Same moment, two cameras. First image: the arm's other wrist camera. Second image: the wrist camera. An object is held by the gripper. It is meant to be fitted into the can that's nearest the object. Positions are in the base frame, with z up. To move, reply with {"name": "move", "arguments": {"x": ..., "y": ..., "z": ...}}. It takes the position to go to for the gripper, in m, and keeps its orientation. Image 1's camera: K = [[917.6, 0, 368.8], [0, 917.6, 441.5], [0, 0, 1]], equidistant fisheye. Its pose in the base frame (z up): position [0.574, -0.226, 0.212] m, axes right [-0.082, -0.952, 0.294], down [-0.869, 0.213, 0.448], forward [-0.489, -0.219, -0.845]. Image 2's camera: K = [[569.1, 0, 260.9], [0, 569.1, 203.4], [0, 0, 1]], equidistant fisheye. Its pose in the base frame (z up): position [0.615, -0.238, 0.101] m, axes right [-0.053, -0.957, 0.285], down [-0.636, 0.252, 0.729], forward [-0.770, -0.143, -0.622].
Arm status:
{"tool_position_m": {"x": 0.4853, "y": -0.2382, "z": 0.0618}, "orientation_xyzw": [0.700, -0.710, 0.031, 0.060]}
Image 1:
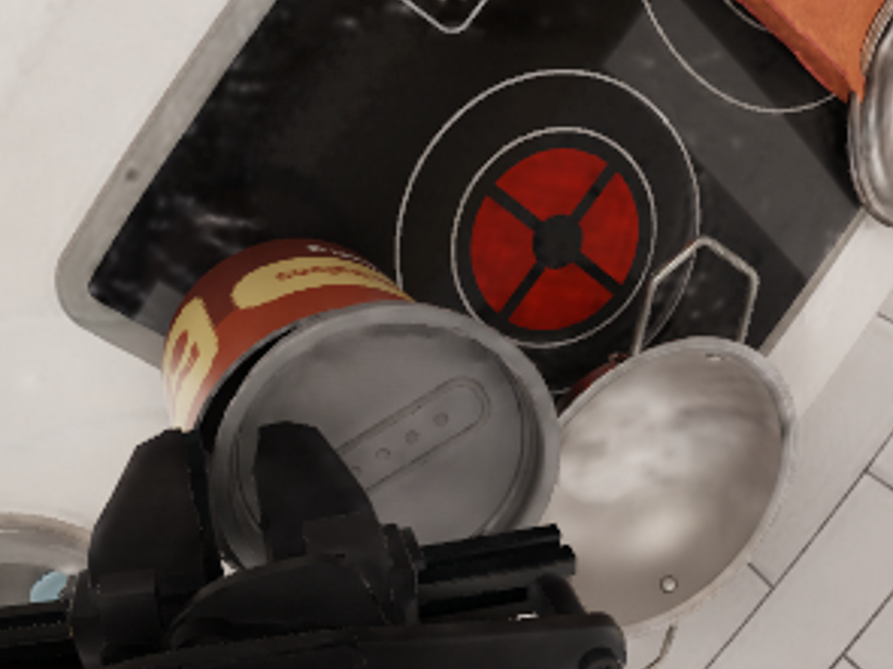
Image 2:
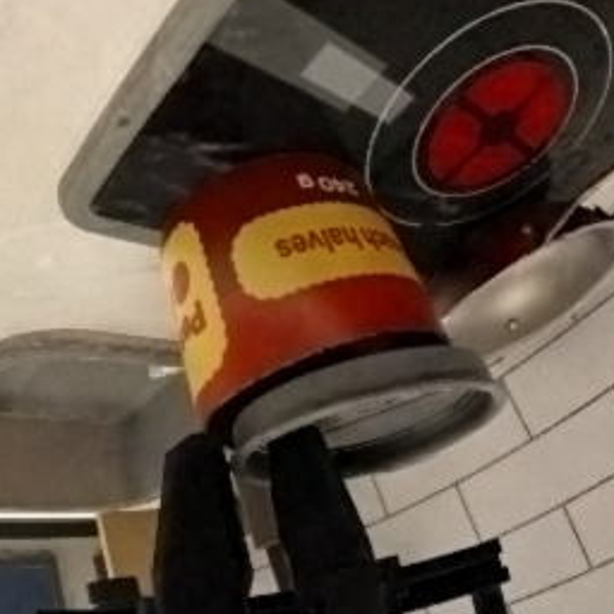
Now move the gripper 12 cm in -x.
{"name": "move", "arguments": {"x": 0.3653, "y": -0.2382, "z": 0.0618}}
